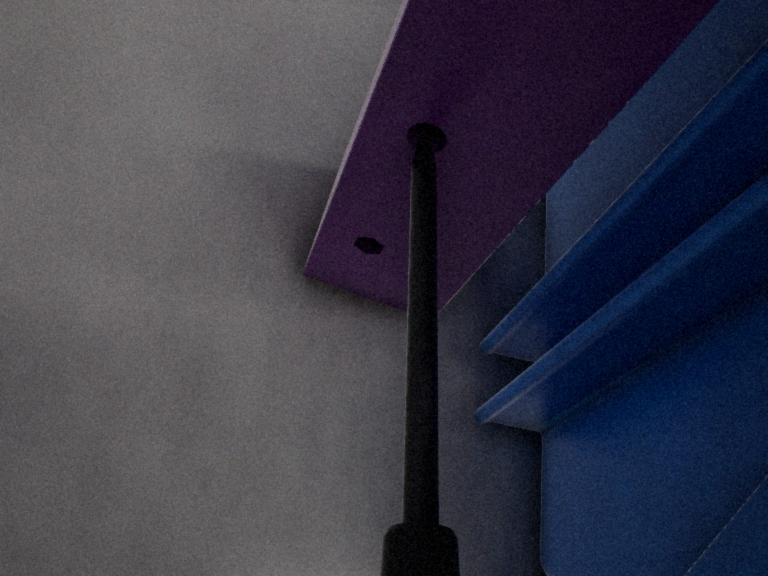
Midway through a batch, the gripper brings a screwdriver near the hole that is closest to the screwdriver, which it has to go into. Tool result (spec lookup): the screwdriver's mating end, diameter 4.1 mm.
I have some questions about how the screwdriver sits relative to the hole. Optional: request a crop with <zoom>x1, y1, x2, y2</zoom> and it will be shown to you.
<zoom>350, 90, 530, 270</zoom>
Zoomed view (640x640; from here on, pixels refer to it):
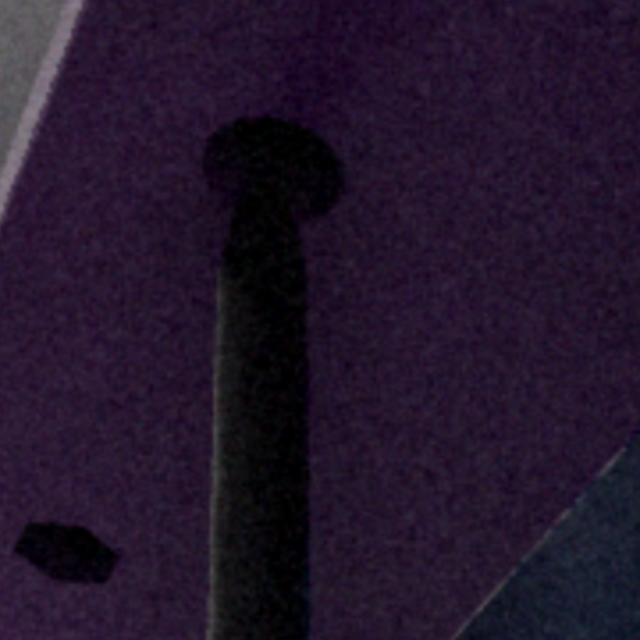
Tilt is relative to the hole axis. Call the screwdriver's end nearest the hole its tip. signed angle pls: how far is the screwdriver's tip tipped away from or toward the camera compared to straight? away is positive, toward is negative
+7°
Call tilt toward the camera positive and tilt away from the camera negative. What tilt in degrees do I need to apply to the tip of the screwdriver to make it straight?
+7°
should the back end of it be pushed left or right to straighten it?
left
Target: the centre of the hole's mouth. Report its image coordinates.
(272, 172)
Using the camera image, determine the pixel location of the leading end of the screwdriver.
(263, 185)
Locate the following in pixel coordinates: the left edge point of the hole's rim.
(201, 152)
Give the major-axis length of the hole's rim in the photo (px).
147 px
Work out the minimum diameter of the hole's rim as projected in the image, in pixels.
102 px
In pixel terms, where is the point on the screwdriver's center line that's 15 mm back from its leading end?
(261, 415)
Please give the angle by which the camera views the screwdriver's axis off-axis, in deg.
41°
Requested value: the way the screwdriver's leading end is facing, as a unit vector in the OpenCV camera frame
[0.04, -0.80, 0.59]
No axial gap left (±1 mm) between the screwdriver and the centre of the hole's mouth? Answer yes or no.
yes
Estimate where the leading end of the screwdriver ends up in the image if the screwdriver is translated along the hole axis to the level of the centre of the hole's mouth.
(266, 174)
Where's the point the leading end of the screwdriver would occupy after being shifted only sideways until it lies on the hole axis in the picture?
(269, 183)
